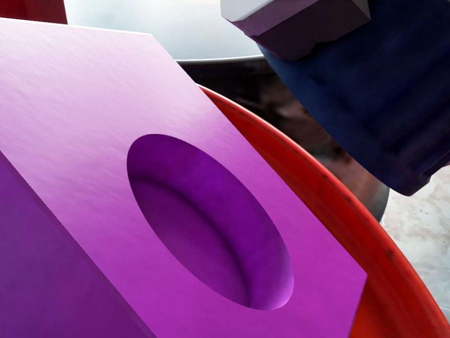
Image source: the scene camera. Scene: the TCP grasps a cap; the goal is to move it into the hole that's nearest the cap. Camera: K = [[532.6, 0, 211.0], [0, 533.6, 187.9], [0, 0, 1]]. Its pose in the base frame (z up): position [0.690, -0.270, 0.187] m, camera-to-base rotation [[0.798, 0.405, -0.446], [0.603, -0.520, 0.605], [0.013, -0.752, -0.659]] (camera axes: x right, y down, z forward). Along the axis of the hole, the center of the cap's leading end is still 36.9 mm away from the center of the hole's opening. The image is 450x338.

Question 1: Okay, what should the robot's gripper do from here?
It's lined up and straight, so slide it straight in.
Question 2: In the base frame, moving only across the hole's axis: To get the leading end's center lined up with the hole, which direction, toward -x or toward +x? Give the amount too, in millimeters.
+x, 0.4 mm
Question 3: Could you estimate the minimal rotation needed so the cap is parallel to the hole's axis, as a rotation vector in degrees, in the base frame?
[0, -1, 0]
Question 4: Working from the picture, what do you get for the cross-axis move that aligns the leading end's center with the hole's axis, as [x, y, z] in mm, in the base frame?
[0.4, -0.3, -0.1]
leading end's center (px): (333, 103)
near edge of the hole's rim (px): (173, 255)
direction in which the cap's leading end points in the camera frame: [-0.66, 0.62, 0.41]
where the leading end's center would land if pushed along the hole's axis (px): (215, 213)
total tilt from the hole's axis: 1 deg
